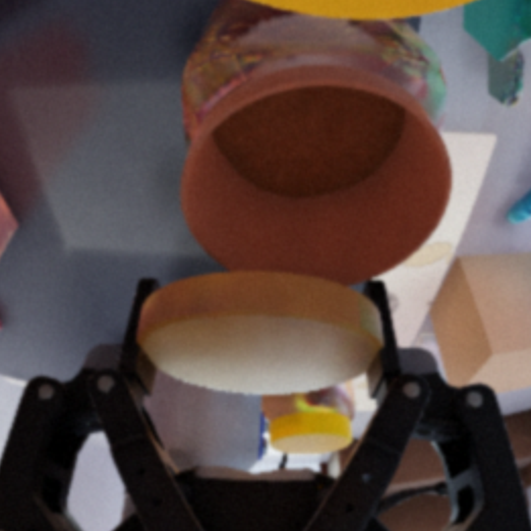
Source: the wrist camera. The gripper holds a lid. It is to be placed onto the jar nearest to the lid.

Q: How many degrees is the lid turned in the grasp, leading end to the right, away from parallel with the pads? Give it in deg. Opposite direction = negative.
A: 0

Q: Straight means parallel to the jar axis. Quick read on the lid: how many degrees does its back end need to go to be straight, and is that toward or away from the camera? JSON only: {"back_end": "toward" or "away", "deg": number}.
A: {"back_end": "toward", "deg": 8}

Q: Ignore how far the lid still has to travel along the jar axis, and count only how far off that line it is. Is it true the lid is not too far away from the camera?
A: No

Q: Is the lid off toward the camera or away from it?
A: away
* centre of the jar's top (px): [318, 207]
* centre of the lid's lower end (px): [260, 332]
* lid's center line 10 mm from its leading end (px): [259, 359]
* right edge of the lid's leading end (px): [378, 328]
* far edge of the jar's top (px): [314, 291]
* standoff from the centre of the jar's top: 9 mm
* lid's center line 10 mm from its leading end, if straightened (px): [259, 357]
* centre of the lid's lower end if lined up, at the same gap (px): [321, 231]
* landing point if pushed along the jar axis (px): [261, 309]
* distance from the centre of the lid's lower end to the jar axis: 51 mm
